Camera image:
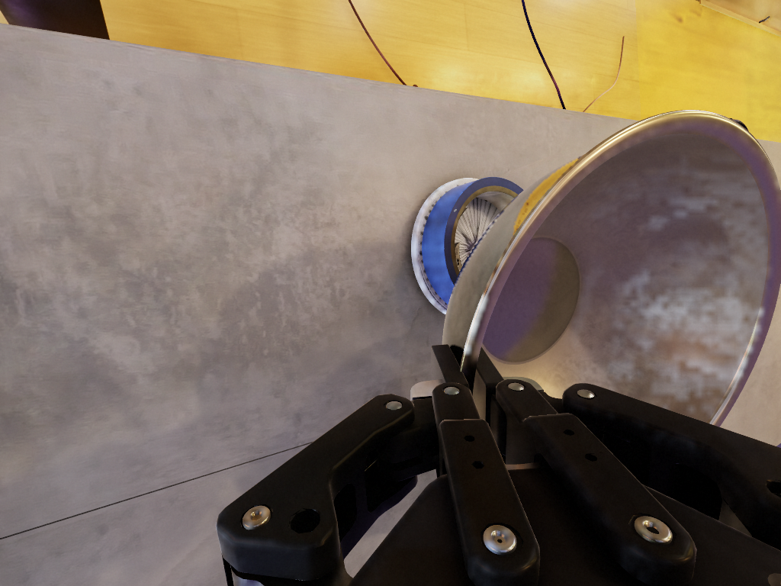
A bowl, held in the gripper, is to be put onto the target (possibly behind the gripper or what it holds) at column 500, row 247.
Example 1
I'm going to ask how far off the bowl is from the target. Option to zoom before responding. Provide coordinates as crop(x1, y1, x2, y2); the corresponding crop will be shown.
crop(340, 80, 720, 460)
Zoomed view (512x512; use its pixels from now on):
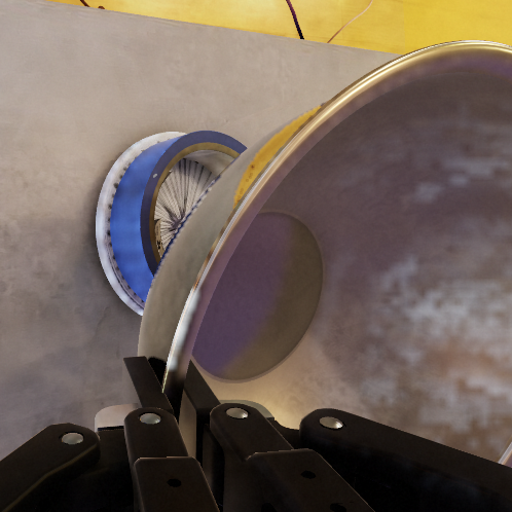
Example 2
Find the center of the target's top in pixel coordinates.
(216, 225)
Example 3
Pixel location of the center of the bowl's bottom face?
(255, 298)
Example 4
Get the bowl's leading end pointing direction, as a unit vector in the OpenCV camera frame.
[-0.40, -0.28, 0.87]
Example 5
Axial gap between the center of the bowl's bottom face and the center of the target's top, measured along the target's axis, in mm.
29 mm
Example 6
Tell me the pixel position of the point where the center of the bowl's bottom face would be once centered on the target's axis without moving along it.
(262, 221)
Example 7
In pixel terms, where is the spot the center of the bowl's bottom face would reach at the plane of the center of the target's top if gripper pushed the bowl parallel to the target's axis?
(209, 295)
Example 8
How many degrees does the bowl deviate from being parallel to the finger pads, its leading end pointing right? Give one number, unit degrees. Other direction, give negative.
-21
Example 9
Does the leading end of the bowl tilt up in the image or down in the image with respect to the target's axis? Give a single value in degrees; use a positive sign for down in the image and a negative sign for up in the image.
-14
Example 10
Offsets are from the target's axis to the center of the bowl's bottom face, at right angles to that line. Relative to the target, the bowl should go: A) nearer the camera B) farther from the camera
B
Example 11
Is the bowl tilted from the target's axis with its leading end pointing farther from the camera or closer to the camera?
farther
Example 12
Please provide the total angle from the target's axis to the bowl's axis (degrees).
15°
